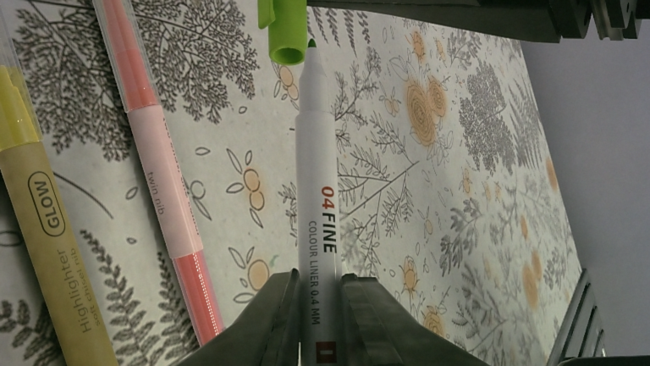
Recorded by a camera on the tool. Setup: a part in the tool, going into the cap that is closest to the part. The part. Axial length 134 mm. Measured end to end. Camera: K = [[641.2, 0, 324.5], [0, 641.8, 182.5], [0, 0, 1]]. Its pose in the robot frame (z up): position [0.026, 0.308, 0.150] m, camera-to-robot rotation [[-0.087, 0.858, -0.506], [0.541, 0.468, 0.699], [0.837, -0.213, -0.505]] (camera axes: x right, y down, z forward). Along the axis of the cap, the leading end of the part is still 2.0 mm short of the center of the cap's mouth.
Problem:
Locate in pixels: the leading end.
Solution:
(311, 38)
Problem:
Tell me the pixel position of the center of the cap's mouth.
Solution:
(288, 55)
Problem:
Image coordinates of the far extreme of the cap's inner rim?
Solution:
(288, 63)
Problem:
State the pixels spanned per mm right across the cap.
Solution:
3.5
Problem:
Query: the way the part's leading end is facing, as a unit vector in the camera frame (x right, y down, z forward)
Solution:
[-0.04, -0.94, 0.33]
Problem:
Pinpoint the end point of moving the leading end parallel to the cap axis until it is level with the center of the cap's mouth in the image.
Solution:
(311, 32)
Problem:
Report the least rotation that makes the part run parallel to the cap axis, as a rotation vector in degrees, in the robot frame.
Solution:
[0, 0, 0]
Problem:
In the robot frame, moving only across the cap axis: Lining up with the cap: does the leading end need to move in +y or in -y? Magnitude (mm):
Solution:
+y, 6 mm
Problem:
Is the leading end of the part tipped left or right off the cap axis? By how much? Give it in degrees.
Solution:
0°
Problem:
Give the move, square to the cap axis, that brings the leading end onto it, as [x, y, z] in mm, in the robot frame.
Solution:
[-1.4, 5.9, -12.2]
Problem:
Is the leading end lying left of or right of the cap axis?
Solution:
Right
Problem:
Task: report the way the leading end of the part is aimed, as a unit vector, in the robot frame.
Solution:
[-0.97, -0.23, 0.00]
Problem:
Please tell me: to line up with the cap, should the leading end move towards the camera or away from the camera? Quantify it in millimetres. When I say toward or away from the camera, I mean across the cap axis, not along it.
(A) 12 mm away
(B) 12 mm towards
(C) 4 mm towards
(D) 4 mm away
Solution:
A
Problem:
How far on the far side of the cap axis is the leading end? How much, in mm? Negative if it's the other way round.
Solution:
-12
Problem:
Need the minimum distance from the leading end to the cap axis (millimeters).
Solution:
14 mm
